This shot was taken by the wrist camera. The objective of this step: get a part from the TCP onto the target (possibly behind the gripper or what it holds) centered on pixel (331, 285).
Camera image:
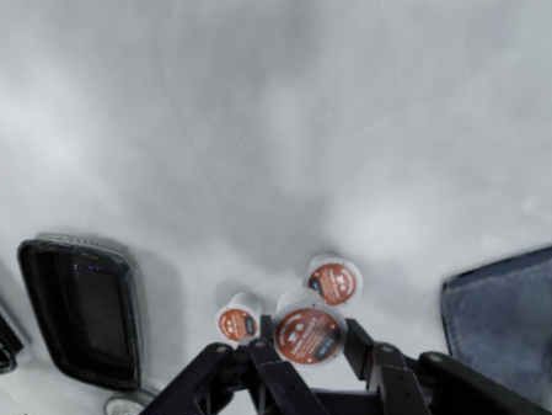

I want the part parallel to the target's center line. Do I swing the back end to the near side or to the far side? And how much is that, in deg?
4.4 degrees to the far side

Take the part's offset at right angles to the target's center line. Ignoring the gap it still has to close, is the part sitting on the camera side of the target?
No

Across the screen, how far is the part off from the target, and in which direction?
26.3 mm to the left

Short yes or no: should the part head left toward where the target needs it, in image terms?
No

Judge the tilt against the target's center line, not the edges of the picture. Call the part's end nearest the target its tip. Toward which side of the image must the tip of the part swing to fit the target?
Right

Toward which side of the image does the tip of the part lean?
Left
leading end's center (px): (300, 308)
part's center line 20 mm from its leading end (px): (303, 319)
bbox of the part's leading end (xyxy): [277, 286, 324, 329]
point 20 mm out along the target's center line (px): (333, 295)

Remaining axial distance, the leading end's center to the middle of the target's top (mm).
Can't tell exactly at this size: about 29 to 53 mm. A closer look would settle it.
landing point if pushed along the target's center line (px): (301, 291)
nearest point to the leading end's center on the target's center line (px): (335, 303)
